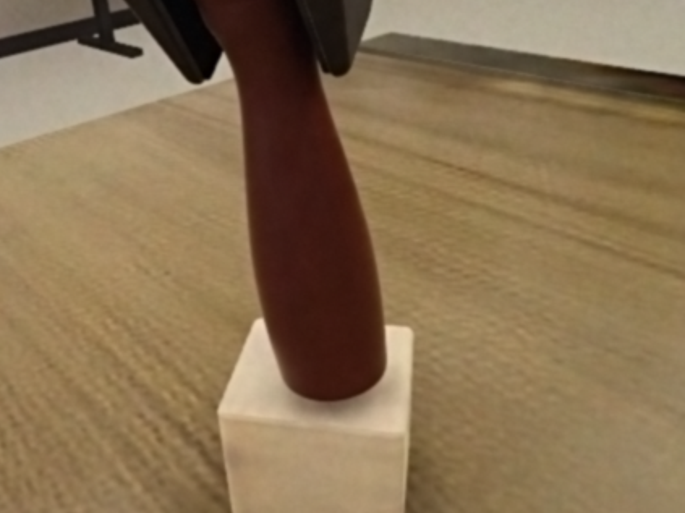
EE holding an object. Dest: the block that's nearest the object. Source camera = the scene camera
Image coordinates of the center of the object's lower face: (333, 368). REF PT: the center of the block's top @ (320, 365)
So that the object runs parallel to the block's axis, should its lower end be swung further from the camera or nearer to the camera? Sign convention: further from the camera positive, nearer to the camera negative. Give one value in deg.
-1

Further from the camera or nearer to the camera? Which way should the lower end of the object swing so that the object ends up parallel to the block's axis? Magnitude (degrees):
nearer, 1°

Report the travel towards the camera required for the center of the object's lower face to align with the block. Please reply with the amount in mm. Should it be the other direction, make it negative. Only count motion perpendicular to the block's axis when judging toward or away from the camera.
-4.7

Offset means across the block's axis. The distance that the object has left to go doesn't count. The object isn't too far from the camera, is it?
No, it isn't.

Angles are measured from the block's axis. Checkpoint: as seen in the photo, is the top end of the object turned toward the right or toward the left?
left
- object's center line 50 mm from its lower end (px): (282, 65)
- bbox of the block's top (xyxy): [213, 314, 414, 432]
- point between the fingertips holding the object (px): (272, 48)
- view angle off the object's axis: 51°
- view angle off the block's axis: 52°
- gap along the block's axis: 3.0 mm
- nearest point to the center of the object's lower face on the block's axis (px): (319, 351)
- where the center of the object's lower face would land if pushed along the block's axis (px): (334, 383)
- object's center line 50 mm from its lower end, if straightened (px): (323, 57)
